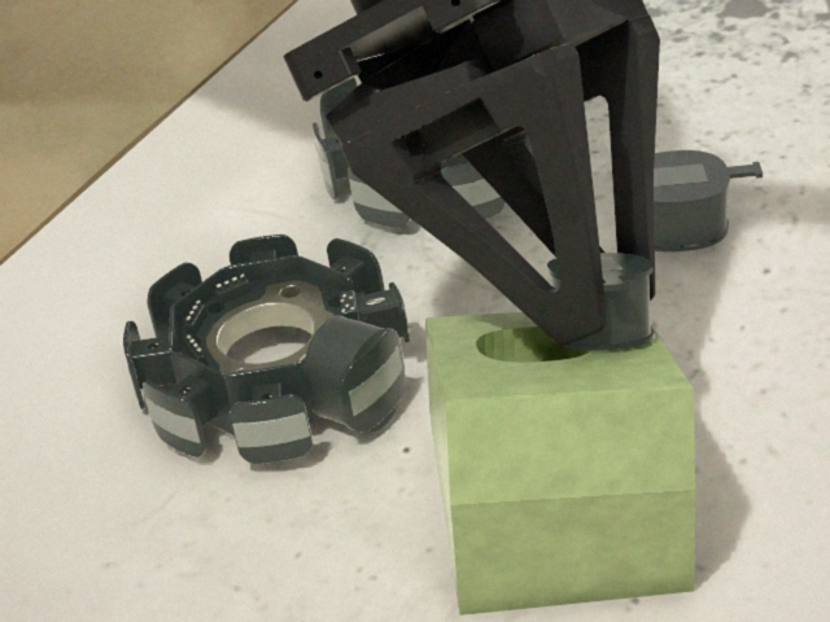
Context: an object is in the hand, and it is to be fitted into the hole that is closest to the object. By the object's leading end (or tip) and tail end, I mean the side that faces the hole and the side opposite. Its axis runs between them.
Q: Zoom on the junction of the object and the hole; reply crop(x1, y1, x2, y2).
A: crop(360, 120, 830, 590)
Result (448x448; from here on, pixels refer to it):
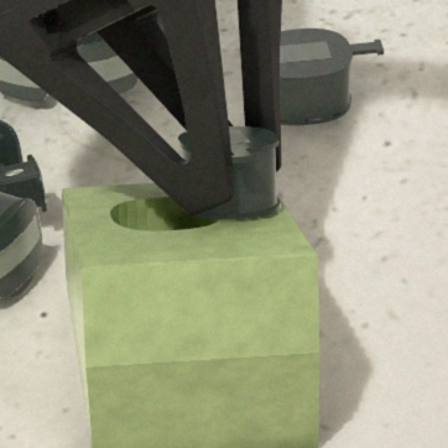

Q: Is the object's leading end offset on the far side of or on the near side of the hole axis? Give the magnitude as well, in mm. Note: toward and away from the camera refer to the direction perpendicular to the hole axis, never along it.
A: Far side, 5 mm

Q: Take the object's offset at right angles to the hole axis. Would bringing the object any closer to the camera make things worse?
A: No

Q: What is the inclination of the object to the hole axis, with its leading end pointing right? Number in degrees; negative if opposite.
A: 0

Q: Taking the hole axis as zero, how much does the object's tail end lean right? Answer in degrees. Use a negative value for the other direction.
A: 0

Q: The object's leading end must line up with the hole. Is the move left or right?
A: Left

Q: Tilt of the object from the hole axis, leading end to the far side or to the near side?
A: Near side

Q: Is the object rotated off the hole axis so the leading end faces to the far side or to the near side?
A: Near side

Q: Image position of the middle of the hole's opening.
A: (165, 213)

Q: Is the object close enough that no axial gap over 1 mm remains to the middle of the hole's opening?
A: Yes

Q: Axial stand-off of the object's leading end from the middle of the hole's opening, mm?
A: 0 mm

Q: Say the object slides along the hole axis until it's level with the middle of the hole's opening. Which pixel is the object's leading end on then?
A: (230, 207)

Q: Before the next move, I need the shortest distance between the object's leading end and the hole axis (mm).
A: 19 mm
